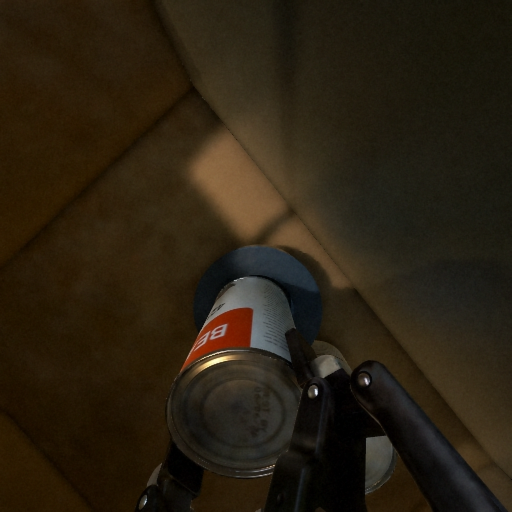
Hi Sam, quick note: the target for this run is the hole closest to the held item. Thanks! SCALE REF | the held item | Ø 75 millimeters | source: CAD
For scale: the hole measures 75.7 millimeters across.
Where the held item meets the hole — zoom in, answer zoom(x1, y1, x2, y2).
zoom(120, 220, 360, 460)
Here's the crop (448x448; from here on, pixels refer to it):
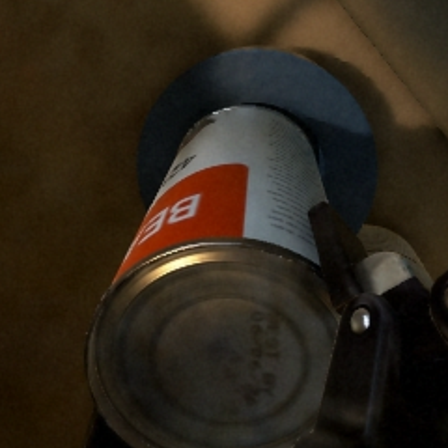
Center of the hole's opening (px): (255, 170)
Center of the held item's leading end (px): (246, 172)
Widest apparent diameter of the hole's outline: 138 px
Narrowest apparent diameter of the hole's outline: 132 px
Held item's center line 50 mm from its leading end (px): (241, 229)
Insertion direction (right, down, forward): [0.06, -0.09, 0.99]
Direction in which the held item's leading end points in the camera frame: [0.02, -0.20, 0.98]

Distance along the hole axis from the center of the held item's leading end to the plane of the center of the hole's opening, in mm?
Hard to tell from this far: about 0 to 18 mm. A closer look would settle it.
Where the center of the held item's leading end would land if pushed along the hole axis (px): (247, 166)
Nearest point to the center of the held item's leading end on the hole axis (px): (254, 176)

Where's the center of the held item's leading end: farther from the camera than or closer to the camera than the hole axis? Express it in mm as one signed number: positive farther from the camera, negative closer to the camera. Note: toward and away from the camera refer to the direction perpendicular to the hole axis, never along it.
-1.2

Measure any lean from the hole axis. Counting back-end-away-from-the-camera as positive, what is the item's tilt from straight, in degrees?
6 degrees

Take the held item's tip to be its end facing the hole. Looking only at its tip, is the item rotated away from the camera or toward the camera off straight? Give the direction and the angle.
Toward the camera, 6°

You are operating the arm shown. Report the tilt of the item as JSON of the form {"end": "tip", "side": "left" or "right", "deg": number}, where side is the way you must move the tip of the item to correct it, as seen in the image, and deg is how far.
{"end": "tip", "side": "right", "deg": 3}

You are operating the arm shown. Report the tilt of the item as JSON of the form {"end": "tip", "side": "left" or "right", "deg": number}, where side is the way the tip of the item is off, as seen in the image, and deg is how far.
{"end": "tip", "side": "left", "deg": 3}
